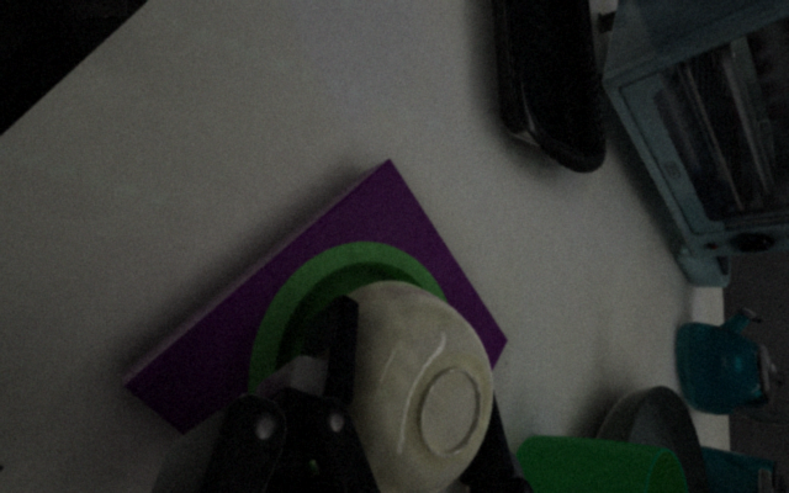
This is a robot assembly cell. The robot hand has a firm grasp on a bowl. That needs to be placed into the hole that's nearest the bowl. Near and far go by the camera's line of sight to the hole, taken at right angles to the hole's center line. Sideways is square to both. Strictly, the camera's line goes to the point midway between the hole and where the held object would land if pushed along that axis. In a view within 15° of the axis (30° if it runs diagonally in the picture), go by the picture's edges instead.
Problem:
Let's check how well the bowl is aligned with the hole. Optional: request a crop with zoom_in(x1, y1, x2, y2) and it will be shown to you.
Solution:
zoom_in(200, 133, 560, 493)
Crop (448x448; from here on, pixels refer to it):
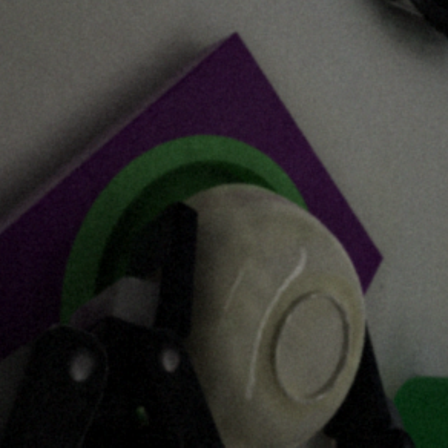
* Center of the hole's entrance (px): [219, 287]
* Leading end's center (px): [234, 306]
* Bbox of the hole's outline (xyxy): [93, 160, 307, 430]
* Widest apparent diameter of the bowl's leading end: 262 px
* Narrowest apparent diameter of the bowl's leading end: 198 px
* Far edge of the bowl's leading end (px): [317, 326]
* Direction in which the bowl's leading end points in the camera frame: [-0.59, 0.03, 0.81]
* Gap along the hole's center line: 5.6 mm
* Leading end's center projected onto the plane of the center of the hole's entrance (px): [224, 303]
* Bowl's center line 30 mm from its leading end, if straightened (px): [300, 324]
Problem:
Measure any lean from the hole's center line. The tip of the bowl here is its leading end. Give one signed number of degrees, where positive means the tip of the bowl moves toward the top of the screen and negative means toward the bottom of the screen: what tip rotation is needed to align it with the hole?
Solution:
-6
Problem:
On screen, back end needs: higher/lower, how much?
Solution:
Higher, 6°
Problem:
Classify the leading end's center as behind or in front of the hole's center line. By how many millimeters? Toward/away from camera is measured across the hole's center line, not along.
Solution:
Behind, 4.0 mm
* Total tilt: 6 deg
